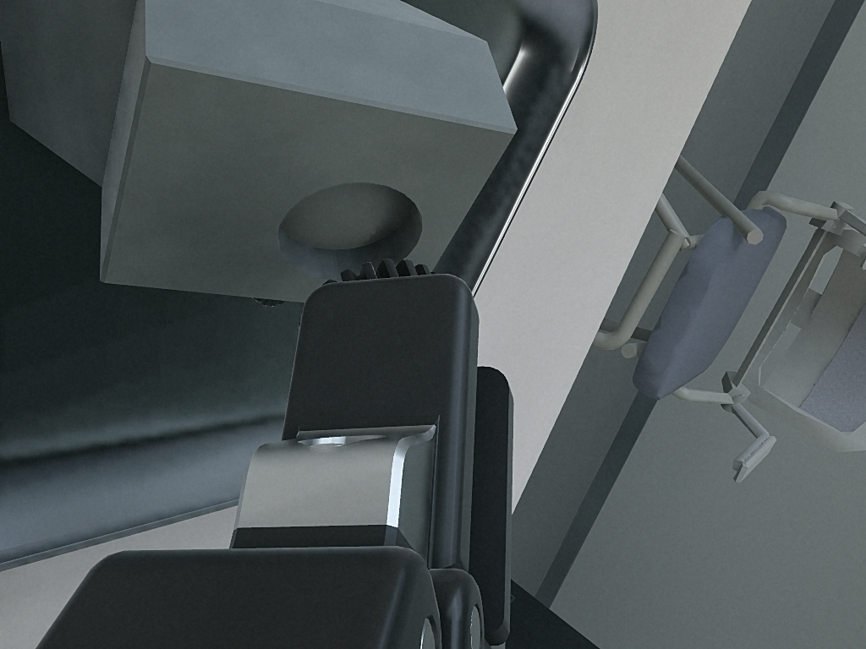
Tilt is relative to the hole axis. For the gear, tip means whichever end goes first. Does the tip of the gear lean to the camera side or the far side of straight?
It leans to the far side, by 2°.
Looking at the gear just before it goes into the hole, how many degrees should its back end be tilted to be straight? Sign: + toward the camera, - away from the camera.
-2°
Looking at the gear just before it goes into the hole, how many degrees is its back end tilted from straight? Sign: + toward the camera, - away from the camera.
+2°
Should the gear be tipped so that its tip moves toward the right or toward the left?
Its tip should move toward the right.
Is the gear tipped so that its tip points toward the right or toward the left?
Its tip points toward the left.
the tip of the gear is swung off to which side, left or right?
left
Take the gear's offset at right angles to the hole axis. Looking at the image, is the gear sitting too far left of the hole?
No
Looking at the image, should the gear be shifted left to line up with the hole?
Yes
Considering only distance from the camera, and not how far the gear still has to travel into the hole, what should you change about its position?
Move it farther from the camera
